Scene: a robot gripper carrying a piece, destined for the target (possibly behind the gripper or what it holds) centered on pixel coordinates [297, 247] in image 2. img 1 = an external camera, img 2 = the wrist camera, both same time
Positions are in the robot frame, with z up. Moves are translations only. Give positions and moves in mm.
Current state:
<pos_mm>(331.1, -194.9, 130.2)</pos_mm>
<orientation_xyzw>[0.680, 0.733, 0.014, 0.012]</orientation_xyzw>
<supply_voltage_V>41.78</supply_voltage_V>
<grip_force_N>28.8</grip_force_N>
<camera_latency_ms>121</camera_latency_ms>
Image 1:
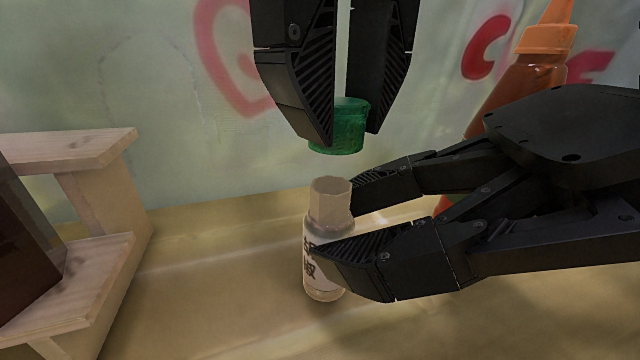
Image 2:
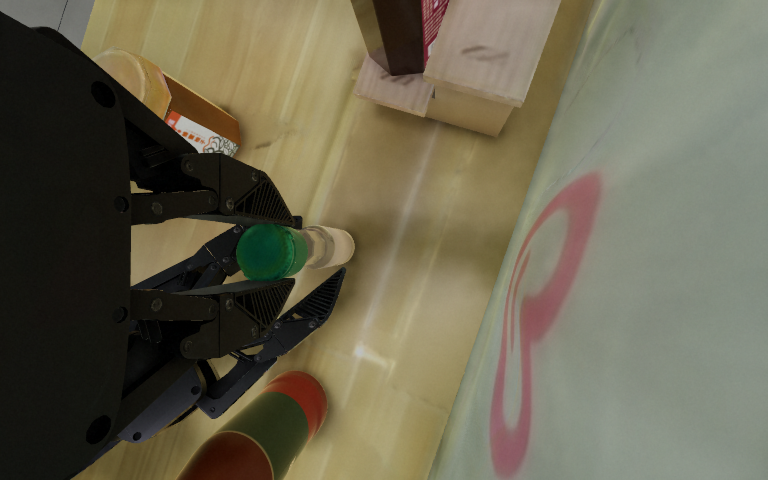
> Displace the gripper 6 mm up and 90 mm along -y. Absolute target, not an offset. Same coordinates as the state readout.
(331.1, -284.9, 136.2)
